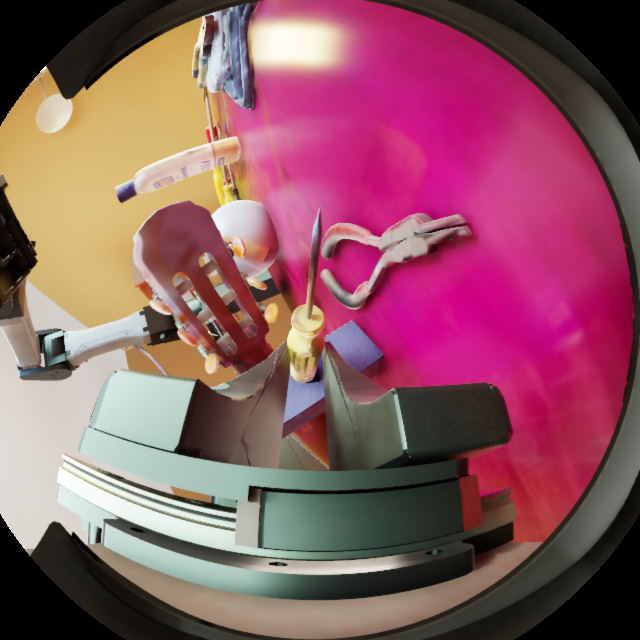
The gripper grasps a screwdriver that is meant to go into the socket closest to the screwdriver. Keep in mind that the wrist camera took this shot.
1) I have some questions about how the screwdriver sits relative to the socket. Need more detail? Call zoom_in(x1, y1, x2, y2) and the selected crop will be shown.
zoom_in(260, 300, 370, 410)
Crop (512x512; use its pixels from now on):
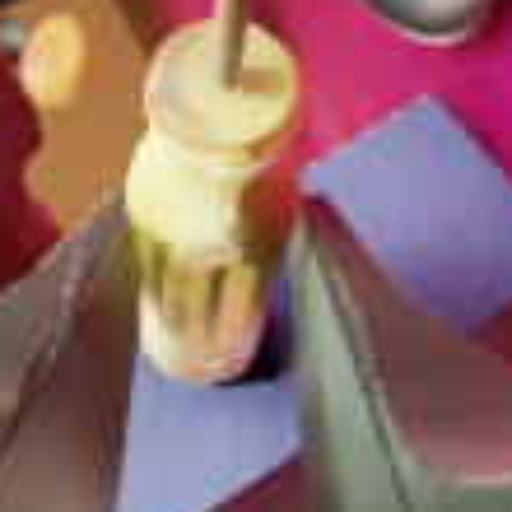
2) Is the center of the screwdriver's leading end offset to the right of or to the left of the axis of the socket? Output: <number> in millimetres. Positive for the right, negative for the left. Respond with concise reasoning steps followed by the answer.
Leading end at (201, 332), socket at (238, 323)
Gap along the axis ≈ 1.7 mm
Pushed straight in, it lands at (201, 336)
Its miss has a component of 38.3 px to the left
Scale that way ≈ 6.78 px/mm
Offset = 38.3 / 6.78 = 5.6 mm
Final answer: -5.6
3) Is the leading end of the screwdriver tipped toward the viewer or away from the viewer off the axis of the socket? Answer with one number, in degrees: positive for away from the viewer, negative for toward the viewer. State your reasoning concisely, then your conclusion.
Leading end at (201, 332)
50 mm back along its center line: (217, 163)
If it were straight, that would be at (178, 148)
The difference has a component of 17.6 px toward the viewer
At about 7.71 px/mm, that's 17.6 / 7.71 = 2.3 mm
Its back end leans asin(2.3 / 50) = 3° that way, so its leading end points away from the viewer
Final answer: 3
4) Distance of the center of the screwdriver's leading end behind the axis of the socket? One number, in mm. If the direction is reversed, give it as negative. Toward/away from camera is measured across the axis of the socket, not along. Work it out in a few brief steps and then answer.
Leading end at (201, 332), socket at (238, 323)
Gap along the axis ≈ 1.7 mm
Pushed straight in, it lands at (201, 336)
Its miss has a component of 10.0 px toward the viewer
Scale that way ≈ 6.16 px/mm
Offset = 10.0 / 6.16 = 1.6 mm
Final answer: -1.6
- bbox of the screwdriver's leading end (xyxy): [141, 279, 259, 386]
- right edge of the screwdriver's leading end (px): (259, 328)
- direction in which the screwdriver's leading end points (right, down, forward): [-0.09, 0.54, 0.83]
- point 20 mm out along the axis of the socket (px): (235, 262)
